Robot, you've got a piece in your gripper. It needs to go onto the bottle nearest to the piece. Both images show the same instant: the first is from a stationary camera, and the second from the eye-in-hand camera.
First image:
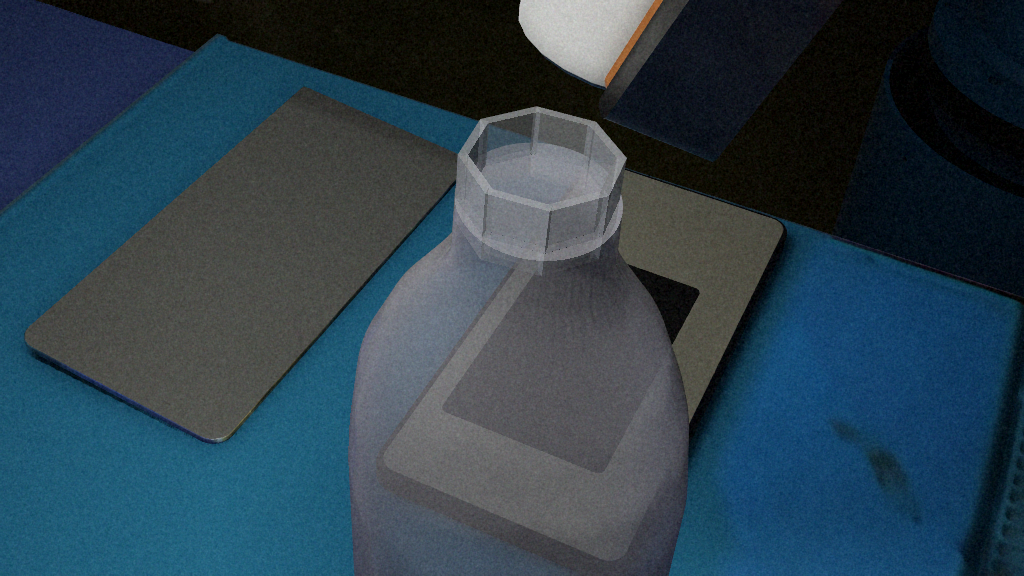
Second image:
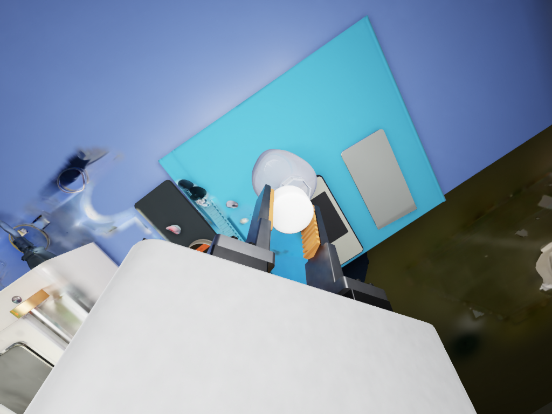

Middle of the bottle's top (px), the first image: (543, 155)
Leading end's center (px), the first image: (631, 43)
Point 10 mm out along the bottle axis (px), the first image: (548, 99)
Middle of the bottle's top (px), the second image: (296, 192)
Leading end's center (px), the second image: (287, 204)
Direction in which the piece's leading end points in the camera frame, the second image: [-0.11, -0.41, 0.90]
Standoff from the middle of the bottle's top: 25 mm
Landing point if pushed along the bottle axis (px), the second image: (282, 197)
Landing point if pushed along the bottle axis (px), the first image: (609, 194)
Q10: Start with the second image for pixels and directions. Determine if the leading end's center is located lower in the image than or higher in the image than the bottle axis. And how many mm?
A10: Lower, 4 mm
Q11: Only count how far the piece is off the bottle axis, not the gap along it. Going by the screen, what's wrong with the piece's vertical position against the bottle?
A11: It's low
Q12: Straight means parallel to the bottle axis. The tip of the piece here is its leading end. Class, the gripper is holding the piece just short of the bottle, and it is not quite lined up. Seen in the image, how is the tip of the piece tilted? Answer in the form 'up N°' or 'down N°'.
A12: up 10°
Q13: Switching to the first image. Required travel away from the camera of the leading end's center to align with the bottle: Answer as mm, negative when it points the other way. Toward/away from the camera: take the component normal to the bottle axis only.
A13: +7
